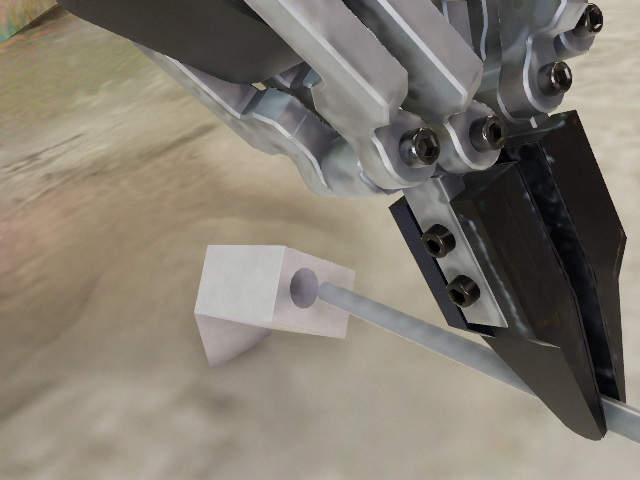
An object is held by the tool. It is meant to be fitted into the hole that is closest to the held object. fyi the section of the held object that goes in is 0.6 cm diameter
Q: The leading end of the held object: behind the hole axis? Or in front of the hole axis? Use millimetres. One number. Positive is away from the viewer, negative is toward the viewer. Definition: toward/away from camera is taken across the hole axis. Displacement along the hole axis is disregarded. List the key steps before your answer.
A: Leading end at (322, 290), hole at (304, 288)
Gap along the axis ≈ 2.3 mm
Pushed straight in, it lands at (316, 289)
Its miss has a component of 12.2 px away from the viewer
Scale that way ≈ 2.34 px/mm
Offset = 12.2 / 2.34 = 5.2 mm
Answer: +5.2
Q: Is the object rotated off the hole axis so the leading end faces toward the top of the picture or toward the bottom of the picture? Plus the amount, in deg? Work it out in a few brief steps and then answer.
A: Leading end at (322, 290)
50 mm back along its center line: (461, 349)
If it were straight, that would be at (480, 301)
The difference has a component of 49.6 px toward the bottom of the picture
At about 4.29 px/mm, that's 49.6 / 4.29 = 11.6 mm
Its tail end leans asin(11.6 / 50) = 13° that way, so its leading end points toward the top of the picture
Answer: 13° up
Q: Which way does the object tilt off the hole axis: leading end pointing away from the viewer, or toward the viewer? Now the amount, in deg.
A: 6° away
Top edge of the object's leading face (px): (325, 280)
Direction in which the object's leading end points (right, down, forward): [-0.64, -0.22, 0.74]
